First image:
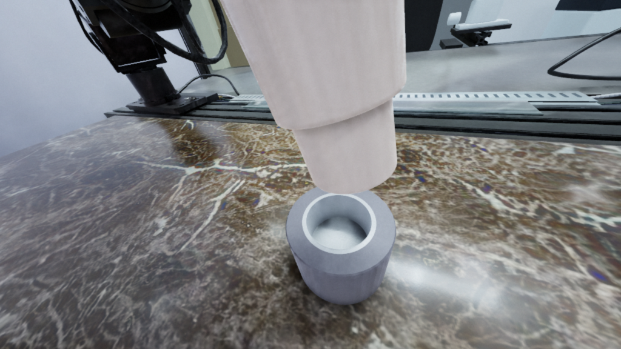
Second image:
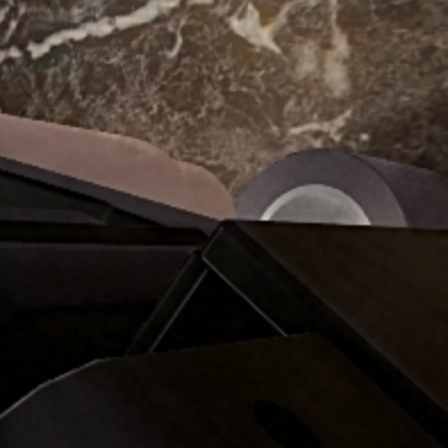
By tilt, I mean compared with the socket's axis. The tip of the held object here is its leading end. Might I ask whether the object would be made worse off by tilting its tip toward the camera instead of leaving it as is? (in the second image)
No
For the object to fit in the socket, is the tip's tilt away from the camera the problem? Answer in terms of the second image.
Yes
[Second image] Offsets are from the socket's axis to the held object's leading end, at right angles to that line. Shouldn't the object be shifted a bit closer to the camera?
Yes
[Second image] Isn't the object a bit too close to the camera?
No
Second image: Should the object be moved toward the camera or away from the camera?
toward the camera
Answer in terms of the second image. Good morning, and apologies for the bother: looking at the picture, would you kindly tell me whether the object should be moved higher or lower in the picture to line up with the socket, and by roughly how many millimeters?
Lower, by 3.9 mm
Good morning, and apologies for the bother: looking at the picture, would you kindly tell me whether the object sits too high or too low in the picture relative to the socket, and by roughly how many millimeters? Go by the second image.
Too high, by 3.9 mm
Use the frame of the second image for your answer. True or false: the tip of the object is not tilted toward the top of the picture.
False
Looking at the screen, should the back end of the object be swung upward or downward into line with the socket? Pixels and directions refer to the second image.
upward
